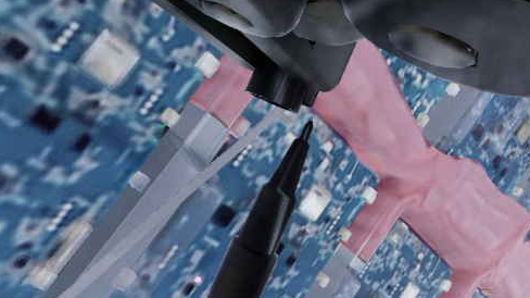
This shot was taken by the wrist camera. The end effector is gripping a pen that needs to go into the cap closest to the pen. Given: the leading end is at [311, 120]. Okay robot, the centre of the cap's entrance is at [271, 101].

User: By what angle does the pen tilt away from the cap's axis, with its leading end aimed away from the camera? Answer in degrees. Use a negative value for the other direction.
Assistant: 0
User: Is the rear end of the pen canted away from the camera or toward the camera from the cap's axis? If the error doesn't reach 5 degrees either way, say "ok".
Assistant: ok
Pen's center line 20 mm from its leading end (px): [269, 216]
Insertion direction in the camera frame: [0.40, -0.92, -0.02]
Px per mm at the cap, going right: 5.3
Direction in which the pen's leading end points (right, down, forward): [0.41, -0.91, -0.01]
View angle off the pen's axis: 85 degrees
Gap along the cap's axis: 0.2 mm
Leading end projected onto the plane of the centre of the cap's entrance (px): [312, 119]
